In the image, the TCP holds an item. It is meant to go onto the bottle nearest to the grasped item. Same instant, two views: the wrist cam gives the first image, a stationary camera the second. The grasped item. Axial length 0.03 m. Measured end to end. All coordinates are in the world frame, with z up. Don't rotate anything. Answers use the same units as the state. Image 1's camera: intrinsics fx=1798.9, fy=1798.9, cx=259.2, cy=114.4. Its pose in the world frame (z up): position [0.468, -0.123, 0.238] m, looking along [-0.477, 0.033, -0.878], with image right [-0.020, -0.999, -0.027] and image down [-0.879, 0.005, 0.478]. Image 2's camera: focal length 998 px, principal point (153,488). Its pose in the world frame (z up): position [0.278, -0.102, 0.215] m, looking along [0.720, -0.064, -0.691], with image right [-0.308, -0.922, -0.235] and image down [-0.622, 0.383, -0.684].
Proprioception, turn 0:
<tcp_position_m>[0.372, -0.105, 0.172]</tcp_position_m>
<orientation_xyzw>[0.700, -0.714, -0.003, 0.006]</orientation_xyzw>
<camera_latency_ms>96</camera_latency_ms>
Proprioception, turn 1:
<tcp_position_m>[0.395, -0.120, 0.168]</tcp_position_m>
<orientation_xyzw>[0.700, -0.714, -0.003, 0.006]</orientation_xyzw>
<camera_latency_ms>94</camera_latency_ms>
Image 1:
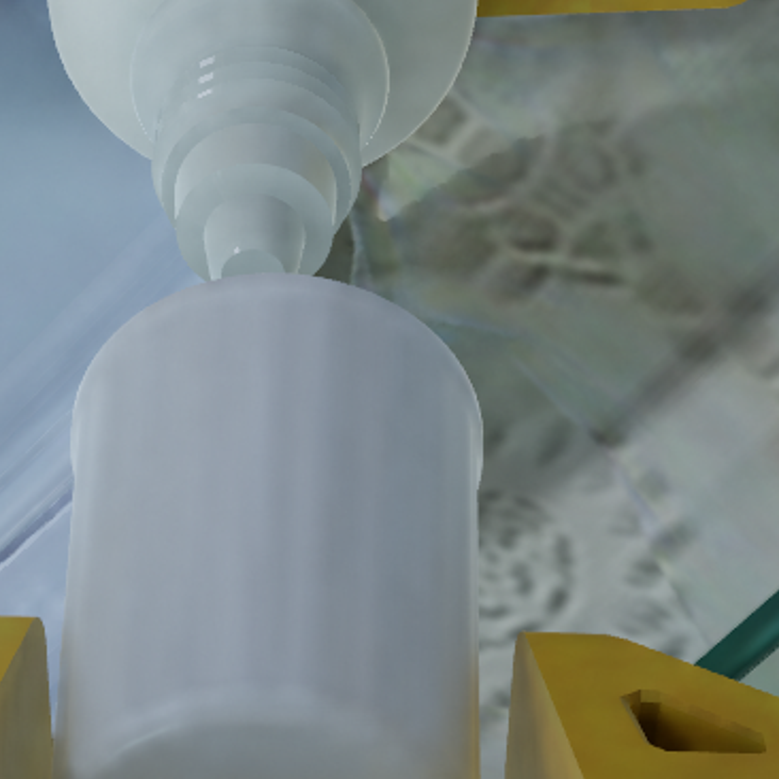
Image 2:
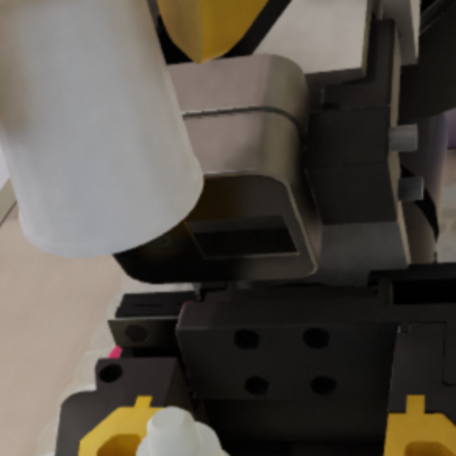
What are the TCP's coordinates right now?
[0.395, -0.120, 0.168]
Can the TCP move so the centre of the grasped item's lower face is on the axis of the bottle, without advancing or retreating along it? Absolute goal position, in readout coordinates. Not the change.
[0.386, -0.117, 0.168]
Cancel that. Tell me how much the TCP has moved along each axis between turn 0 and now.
[0.023, -0.015, -0.004]
